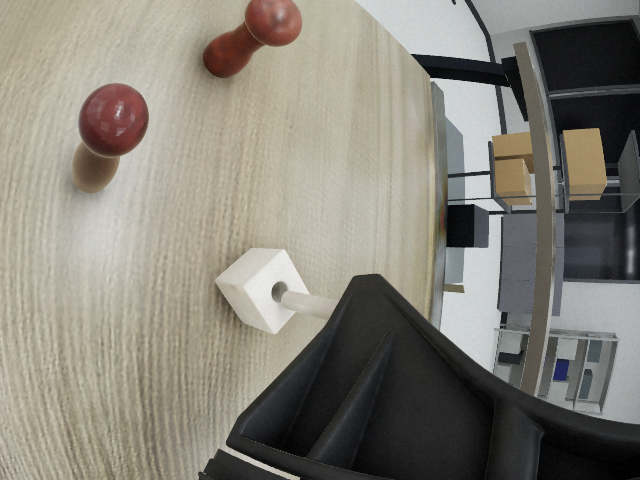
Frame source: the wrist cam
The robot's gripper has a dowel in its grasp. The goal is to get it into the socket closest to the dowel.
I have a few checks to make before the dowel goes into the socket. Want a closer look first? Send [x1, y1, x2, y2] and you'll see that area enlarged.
[250, 260, 350, 360]
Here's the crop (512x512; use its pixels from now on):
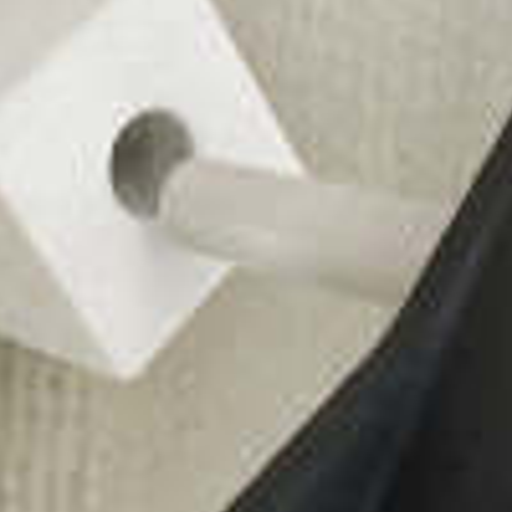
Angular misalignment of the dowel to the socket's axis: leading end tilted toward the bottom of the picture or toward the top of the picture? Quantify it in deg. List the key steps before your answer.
Leading end at [194, 203]
20 mm back along its center line: [350, 241]
If it were straight, that would be at [352, 237]
The difference has a component of 4.0 px toward the bottom of the picture
At about 12.07 px/mm, that's 4.0 / 12.07 = 0.3 mm
Its back end leans asin(0.3 / 20) = 1° that way, so its leading end points toward the top of the picture
Answer: Up, 1°
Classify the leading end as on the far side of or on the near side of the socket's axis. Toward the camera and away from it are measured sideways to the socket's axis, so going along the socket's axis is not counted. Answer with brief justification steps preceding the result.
Leading end at [194, 203], socket at [156, 165]
Gap along the axis ≈ 2.2 mm
Pushed straight in, it lands at [178, 200]
Its miss has a component of 28.6 px to the far side
Scale that way ≈ 8.32 px/mm
Offset = 28.6 / 8.32 = 3.4 mm
Answer: Far side
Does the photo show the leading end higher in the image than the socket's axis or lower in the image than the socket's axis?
Lower
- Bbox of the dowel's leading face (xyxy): [156, 155, 231, 251]
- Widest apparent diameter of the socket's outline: 112 px
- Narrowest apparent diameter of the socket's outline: 86 px
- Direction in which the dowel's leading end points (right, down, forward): [-0.71, -0.02, 0.70]
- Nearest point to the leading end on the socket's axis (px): [172, 168]
